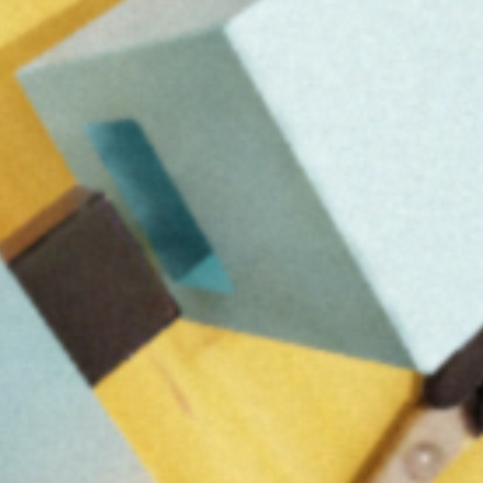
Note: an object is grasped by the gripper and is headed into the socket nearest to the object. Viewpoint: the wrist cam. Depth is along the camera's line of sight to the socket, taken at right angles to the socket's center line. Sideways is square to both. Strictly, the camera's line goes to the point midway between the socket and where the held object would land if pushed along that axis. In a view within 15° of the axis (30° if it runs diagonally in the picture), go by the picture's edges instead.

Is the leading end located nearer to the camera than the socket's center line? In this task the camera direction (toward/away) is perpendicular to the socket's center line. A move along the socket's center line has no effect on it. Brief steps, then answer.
Leading end at (131, 245), socket at (156, 205)
Gap along the axis ≈ 3.8 mm
Pushed straight in, it lands at (154, 228)
Its miss has a component of 15.3 px further from the camera
Scale that way ≈ 3.34 px/mm
Offset = 15.3 / 3.34 = 4.6 mm
=> no

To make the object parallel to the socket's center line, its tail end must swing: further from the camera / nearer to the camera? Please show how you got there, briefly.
If it were straight, the object would be seen about 68° from end-on
It's seen about 78° from end-on
Its tail end leans 78 - 68 = 10° further from the camera, so its leading end points nearer to the camera
=> nearer
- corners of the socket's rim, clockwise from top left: (80, 124), (136, 118), (238, 294), (174, 284)
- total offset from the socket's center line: 5.0 mm
